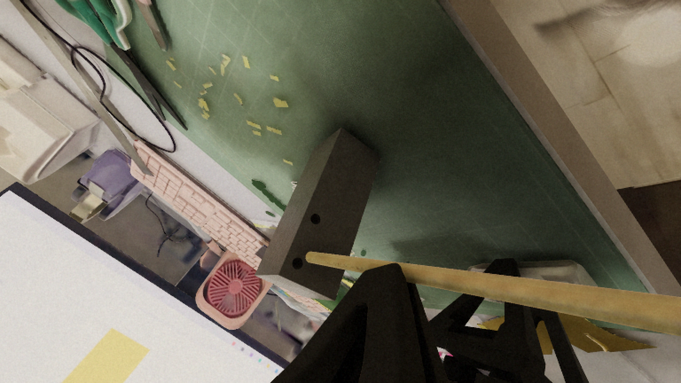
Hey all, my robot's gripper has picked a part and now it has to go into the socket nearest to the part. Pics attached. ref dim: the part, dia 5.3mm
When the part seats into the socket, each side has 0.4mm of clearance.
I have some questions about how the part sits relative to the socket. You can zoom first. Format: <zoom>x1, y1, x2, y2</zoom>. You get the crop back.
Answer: <zoom>260, 200, 360, 300</zoom>
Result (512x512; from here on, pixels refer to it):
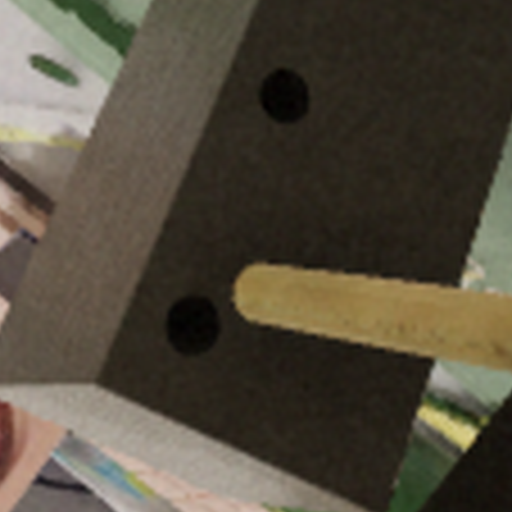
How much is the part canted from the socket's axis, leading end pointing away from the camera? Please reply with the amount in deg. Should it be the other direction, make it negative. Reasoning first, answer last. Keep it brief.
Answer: If it were straight, the part would be seen about 27° from end-on
It's seen about 26° from end-on
Its rear end leans 27 - 26 = 1° closer to the camera, so its leading end points farther from the camera
Answer: 1
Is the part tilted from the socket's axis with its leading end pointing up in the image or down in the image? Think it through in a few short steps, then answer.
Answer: Leading end at (256, 292)
30 mm back along its center line: (420, 318)
If it were straight, that would be at (427, 271)
The difference has a component of 46.6 px down in the image
At about 12.99 px/mm, that's 46.6 / 12.99 = 3.6 mm
Its rear end leans asin(3.6 / 30) = 7° that way, so its leading end points up in the image
Answer: up
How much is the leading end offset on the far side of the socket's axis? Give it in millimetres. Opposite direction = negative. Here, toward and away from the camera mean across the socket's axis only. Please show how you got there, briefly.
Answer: Leading end at (256, 292), socket at (193, 325)
Gap along the axis ≈ 13.7 mm
Pushed straight in, it lands at (197, 299)
Its miss has a component of 5.7 px farther from the camera
Scale that way ≈ 8.91 px/mm
Offset = 5.7 / 8.91 = 0.6 mm
Answer: 0.6
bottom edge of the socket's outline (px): (195, 356)
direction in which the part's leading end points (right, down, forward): [-0.52, 0.12, 0.84]
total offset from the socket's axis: 2.6 mm
